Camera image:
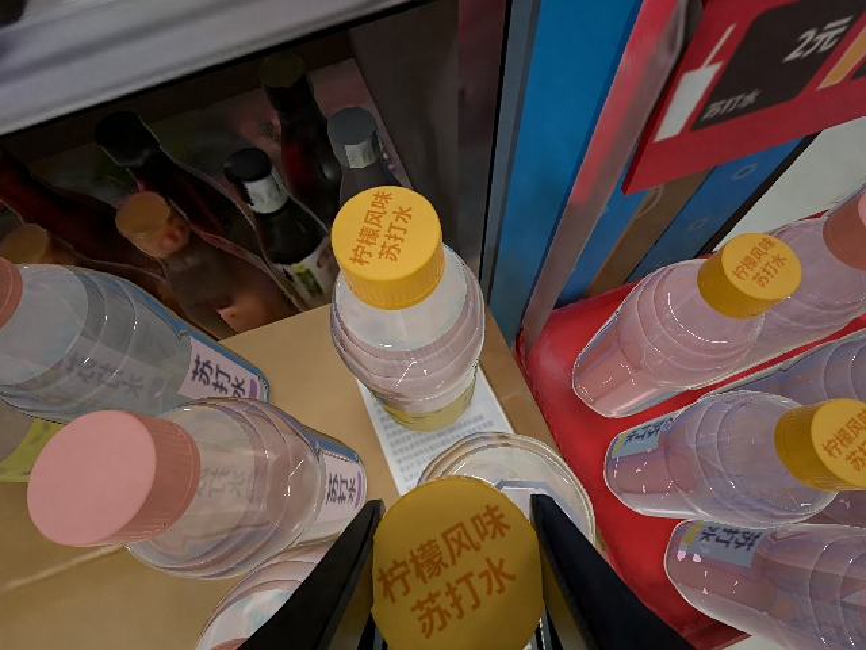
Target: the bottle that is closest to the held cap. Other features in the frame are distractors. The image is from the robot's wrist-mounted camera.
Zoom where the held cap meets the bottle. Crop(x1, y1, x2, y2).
crop(310, 240, 720, 650)
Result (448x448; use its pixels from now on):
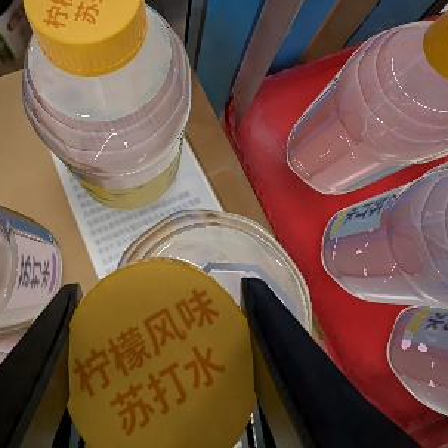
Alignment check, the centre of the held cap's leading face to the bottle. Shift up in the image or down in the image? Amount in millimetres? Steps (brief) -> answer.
Leading end at [159, 346], bottle at [235, 328]
Gap along the axis ≈ 5.3 mm
Pushed straight on, it lands at [159, 342]
Its miss has a component of 14.7 px down in the image
Scale that way ≈ 5.68 px/mm
Offset = 14.7 / 5.68 = 2.6 mm
So: Up, 2.6 mm
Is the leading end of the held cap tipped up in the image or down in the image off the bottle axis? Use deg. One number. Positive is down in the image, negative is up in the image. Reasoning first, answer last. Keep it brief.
Leading end at [159, 346]
10 mm back along its center line: [159, 355]
If it were straight, that would be at [159, 353]
The difference has a component of 1.6 px down in the image
At about 6.74 px/mm, that's 1.6 / 6.74 = 0.2 mm
Its tail end leans asin(0.2 / 10) = 1° that way, so its leading end points up in the image
So: -1
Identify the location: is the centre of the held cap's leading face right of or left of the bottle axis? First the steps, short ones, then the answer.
Leading end at [159, 346], bottle at [235, 328]
Gap along the axis ≈ 5.3 mm
Pushed straight on, it lands at [159, 342]
Its miss has a component of 75.9 px left
Scale that way ≈ 5.15 px/mm
Offset = 75.9 / 5.15 = 14.7 mm
So: Left
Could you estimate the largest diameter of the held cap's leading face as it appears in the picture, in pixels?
189 px
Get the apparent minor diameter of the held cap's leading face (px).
170 px
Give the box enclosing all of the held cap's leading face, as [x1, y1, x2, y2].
[75, 257, 245, 445]
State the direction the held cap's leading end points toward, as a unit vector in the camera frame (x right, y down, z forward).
[0.06, 0.33, 0.94]
